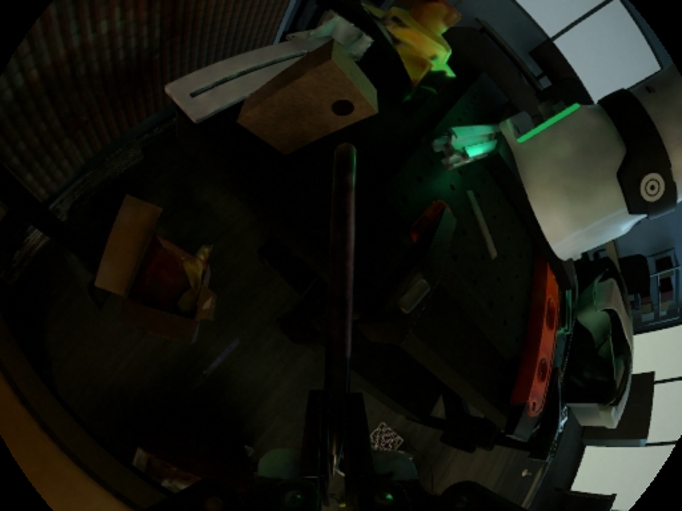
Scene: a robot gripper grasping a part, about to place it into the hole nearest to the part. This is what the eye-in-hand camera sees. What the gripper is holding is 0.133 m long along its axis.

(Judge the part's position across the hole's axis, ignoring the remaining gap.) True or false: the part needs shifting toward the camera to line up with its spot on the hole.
True

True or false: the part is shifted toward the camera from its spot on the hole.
False

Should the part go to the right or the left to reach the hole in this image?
The left

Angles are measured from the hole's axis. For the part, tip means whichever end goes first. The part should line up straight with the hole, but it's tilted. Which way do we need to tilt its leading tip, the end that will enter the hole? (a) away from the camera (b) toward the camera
a

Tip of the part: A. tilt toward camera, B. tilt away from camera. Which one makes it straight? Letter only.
B

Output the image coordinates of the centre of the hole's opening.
(342, 108)

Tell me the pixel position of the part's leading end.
(345, 147)

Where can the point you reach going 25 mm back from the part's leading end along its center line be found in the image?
(343, 201)

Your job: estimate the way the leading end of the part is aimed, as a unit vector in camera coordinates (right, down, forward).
[0.04, -0.98, 0.19]

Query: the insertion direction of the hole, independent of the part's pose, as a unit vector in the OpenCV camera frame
[0.04, -0.95, 0.30]
